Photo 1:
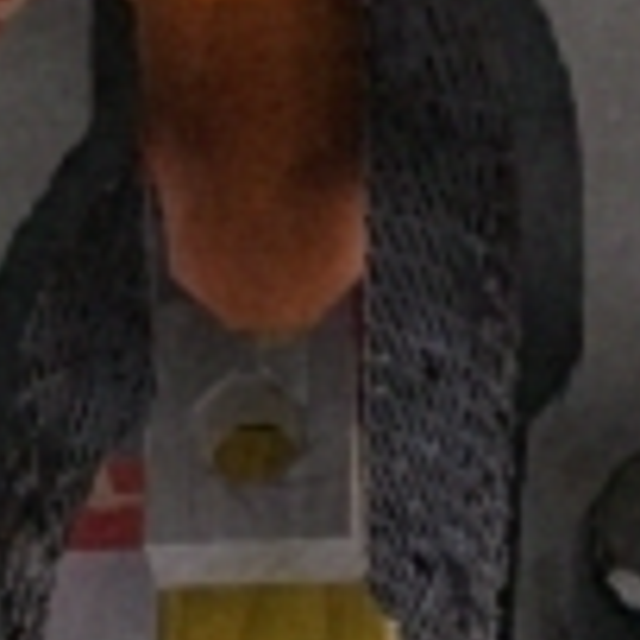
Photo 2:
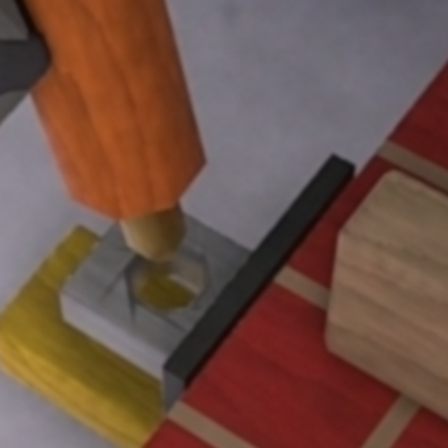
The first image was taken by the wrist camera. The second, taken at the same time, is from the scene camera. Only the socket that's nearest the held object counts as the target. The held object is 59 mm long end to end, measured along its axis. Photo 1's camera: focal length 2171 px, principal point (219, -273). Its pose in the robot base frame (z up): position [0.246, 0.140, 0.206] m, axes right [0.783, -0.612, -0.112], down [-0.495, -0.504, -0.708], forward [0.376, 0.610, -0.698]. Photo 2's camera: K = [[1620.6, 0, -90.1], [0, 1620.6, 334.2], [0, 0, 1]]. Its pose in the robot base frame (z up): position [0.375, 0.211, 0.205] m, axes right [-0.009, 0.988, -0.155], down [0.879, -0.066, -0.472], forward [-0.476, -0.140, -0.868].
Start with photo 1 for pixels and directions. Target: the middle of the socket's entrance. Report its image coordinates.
(249, 430)
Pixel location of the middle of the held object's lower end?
(275, 327)
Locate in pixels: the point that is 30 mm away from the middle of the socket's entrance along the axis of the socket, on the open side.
(203, 214)
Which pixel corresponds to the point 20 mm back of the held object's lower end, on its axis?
(266, 209)
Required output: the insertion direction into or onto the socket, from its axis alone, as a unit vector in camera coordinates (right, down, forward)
[0.11, 0.71, 0.70]
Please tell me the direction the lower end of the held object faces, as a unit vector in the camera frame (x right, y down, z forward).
[0.05, 0.61, 0.79]
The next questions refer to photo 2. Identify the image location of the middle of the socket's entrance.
(166, 277)
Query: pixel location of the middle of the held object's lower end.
(162, 249)
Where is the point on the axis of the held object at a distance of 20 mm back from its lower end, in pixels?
(125, 133)
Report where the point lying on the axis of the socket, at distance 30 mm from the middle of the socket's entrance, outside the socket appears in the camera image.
(161, 114)
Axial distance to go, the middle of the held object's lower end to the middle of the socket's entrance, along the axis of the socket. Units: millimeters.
12 mm
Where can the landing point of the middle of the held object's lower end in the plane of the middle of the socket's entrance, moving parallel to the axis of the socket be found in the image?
(164, 306)
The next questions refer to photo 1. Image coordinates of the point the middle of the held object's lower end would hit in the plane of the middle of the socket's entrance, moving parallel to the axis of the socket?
(289, 406)
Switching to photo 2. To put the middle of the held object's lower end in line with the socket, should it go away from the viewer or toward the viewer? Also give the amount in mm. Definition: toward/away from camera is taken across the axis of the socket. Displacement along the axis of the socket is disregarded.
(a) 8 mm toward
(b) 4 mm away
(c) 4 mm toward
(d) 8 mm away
b
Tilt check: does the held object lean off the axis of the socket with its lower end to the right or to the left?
right
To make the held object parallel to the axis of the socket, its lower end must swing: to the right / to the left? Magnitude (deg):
9° left
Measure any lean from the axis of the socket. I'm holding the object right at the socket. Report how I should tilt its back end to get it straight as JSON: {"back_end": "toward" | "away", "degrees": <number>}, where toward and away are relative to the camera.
{"back_end": "toward", "degrees": 2}
